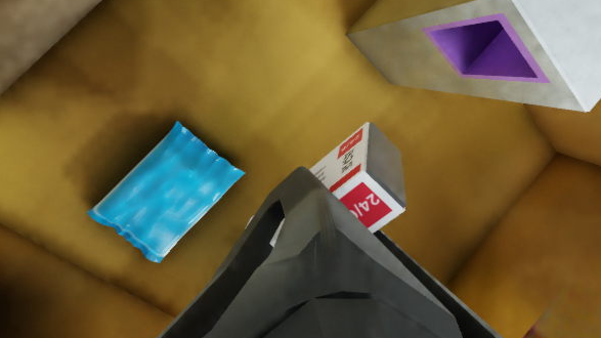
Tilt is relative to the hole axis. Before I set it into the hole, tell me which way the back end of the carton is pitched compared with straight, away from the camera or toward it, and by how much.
Away from the camera by 21.8°

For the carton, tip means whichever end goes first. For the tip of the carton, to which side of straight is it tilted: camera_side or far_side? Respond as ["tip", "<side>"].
["tip", "camera_side"]

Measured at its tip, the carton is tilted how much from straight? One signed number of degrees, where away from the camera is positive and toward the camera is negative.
-21.8°

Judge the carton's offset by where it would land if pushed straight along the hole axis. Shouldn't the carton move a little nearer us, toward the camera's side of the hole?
Yes

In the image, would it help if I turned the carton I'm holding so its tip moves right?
No

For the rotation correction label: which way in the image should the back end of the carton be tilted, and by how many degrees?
Right, 9.7°
